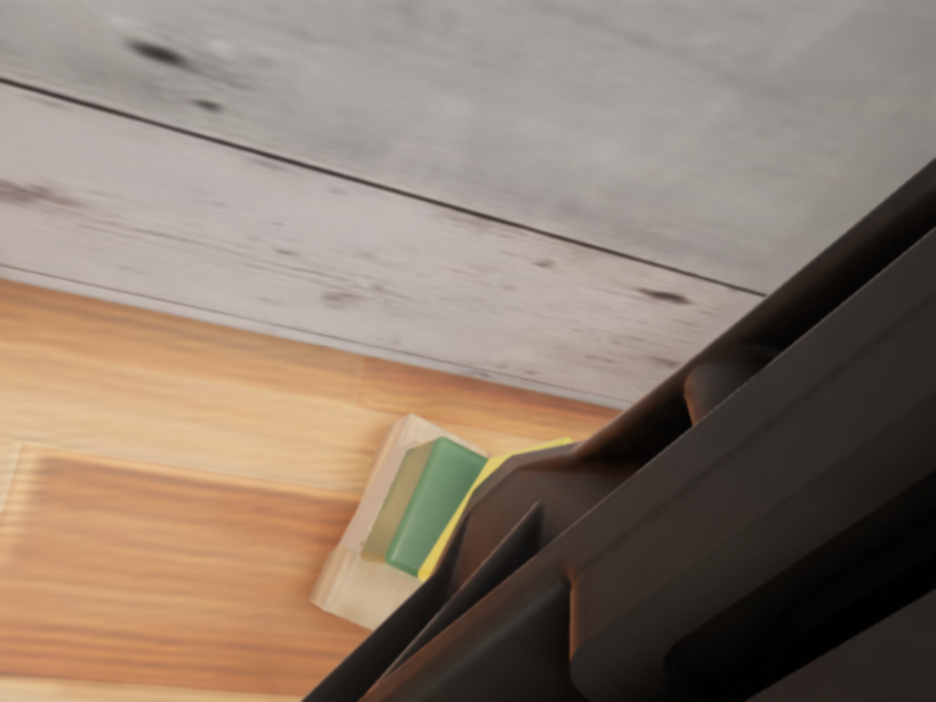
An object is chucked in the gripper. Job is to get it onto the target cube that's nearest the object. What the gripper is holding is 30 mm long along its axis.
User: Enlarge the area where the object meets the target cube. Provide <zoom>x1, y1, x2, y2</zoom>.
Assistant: <zoom>280, 282, 700, 702</zoom>
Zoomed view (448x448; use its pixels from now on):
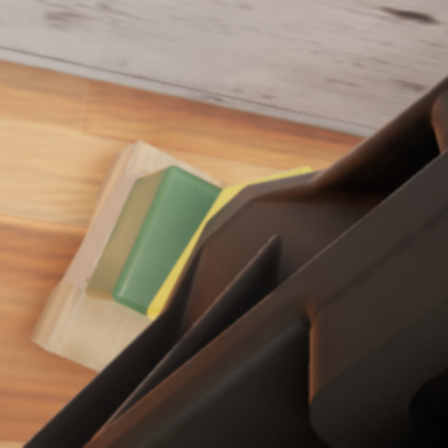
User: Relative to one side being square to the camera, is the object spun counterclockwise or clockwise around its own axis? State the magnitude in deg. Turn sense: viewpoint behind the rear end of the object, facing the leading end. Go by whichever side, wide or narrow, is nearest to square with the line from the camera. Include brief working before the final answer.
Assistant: Across its leading end, its midline runs from [202, 359] to [277, 228]
Square to the camera, that would run from [244, 373] to [240, 213]
So it's rolled about 35° clockwise
Answer: clockwise, 35 degrees
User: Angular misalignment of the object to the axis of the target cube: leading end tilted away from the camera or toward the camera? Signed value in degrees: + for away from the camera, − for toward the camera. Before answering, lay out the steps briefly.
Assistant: If it were straight, the object would be seen about 22° from end-on
It's seen about 28° from end-on
Its rear end leans 28 - 22 = 6° away from the camera, so its leading end points toward the camera
Answer: -6
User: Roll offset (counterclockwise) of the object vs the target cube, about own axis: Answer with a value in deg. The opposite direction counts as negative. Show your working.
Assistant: Across its leading end, its midline runs from [202, 359] to [277, 228]
Matched to the target cube, that would run from [215, 367] to [266, 221]
So it's rolled about 12° clockwise
Answer: -12
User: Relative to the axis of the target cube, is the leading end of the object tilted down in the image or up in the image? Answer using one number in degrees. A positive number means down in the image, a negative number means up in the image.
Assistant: 3
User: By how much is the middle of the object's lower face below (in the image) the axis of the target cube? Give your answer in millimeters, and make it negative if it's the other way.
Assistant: 6.0
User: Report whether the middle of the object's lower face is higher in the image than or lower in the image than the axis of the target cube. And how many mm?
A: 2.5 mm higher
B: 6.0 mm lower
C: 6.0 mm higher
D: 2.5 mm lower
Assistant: B
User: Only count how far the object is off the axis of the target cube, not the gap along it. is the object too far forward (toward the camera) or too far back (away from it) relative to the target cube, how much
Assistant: too far back, 4.1 mm
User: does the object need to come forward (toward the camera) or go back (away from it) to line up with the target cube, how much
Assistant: forward, 4.1 mm
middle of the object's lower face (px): [242, 291]
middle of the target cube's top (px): [204, 258]
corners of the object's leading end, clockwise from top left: [224, 184], [329, 271], [260, 404], [143, 314]
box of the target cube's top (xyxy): [110, 161, 288, 357]
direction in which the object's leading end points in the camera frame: [-0.42, 0.25, 0.87]
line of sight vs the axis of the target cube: 20 degrees
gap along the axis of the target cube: 10.5 mm
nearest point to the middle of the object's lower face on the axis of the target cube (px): [222, 257]
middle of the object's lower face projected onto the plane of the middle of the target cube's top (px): [222, 289]
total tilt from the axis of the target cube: 6 degrees
